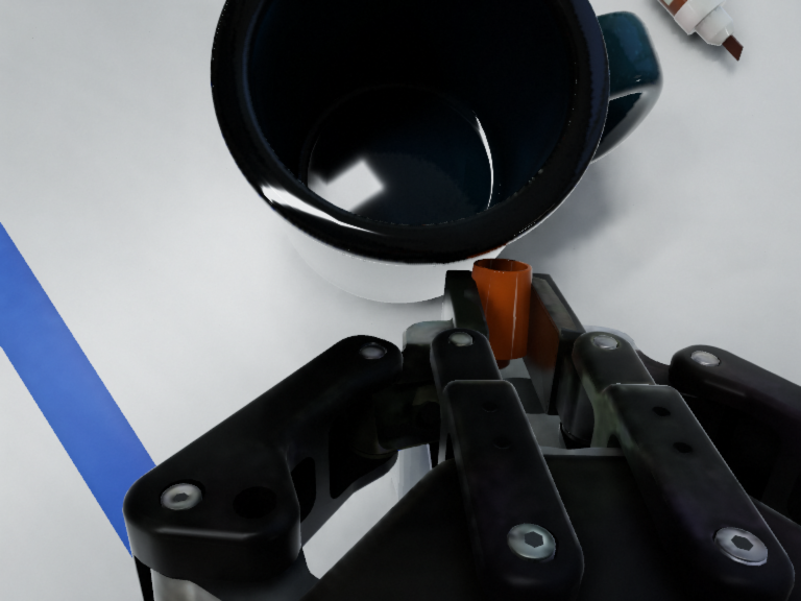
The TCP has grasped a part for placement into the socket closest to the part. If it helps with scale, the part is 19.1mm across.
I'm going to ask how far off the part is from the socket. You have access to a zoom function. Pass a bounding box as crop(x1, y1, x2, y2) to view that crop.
crop(350, 240, 580, 470)
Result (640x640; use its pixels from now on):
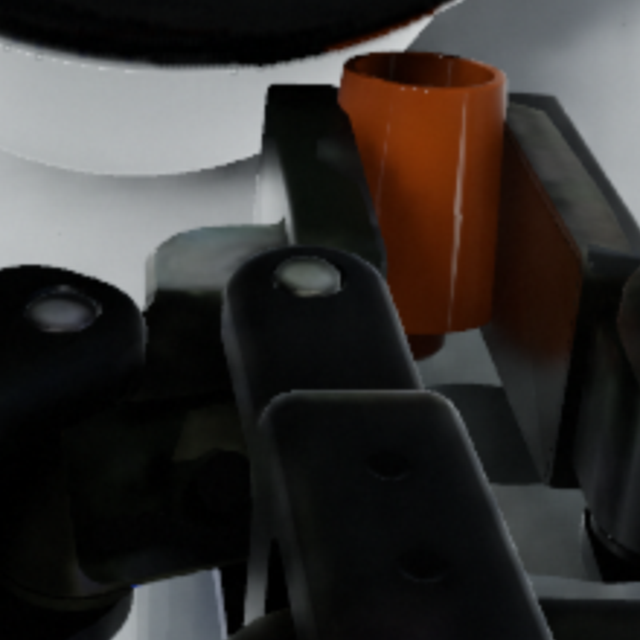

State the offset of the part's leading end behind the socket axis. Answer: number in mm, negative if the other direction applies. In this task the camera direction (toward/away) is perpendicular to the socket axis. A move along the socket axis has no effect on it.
+2.4

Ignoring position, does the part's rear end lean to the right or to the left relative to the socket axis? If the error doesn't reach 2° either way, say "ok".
ok
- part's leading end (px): (396, 348)
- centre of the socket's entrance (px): (487, 431)
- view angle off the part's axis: 68°
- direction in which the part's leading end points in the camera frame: [-0.05, 0.95, 0.30]
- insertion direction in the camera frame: [-0.02, 0.95, 0.31]
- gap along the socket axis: 6.6 mm
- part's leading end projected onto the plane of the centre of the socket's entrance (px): (392, 409)
